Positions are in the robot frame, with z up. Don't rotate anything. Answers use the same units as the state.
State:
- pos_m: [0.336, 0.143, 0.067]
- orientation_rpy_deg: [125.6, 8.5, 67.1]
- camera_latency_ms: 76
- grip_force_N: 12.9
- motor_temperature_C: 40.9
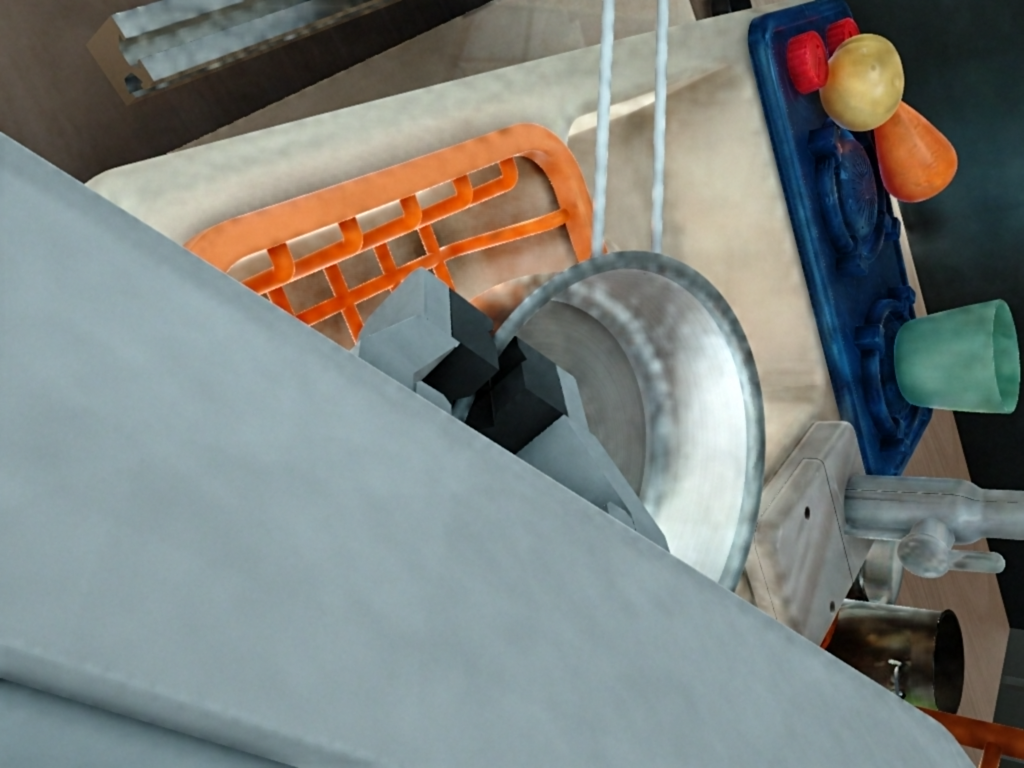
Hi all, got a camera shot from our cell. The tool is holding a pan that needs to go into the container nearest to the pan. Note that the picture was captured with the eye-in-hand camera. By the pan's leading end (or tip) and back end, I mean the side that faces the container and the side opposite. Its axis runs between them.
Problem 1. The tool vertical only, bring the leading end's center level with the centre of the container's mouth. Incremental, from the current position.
[0.000, 0.000, -0.014]
